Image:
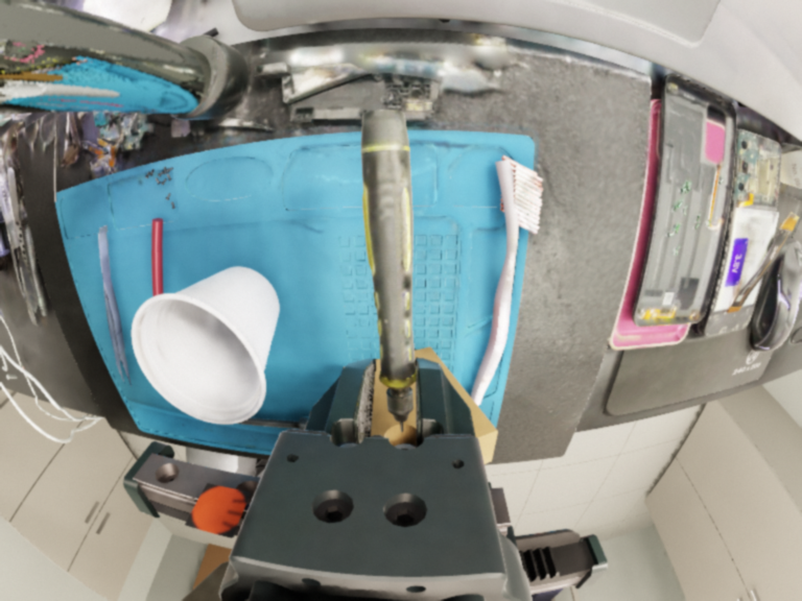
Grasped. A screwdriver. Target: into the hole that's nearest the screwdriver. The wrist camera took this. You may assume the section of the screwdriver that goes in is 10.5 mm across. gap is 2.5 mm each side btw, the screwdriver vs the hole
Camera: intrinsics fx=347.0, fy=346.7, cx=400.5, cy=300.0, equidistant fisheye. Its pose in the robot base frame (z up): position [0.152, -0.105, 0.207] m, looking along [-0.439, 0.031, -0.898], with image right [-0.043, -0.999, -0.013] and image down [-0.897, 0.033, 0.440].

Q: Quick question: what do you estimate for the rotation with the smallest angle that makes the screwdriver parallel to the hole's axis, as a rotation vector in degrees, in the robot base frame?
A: [0, -8, -1]
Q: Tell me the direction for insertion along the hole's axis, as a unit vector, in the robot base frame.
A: [-1.00, 0.00, 0.00]
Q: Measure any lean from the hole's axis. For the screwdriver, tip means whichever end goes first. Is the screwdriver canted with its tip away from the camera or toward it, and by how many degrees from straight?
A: Tip toward the camera, 8°
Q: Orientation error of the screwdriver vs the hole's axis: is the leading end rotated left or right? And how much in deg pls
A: 0 degrees
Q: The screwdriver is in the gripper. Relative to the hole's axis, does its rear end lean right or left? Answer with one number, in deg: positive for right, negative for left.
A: 0
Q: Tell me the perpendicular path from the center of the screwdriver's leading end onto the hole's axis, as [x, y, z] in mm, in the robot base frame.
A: [0.0, 0.2, -0.2]
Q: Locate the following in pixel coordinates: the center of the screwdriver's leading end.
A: [402, 431]
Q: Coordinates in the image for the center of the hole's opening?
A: [402, 436]
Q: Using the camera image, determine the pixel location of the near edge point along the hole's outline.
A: [403, 450]
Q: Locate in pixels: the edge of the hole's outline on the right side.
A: [420, 435]
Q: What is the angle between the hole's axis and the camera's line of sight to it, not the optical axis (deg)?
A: 41
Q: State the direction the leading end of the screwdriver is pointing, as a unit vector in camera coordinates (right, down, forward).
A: [0.05, 0.95, 0.31]
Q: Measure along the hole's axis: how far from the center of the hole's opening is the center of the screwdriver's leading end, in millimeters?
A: 4 mm
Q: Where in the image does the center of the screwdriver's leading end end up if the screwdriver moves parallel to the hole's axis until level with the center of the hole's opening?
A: [402, 437]
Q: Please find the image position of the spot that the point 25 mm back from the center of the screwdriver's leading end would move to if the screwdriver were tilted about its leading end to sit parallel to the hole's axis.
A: [399, 388]
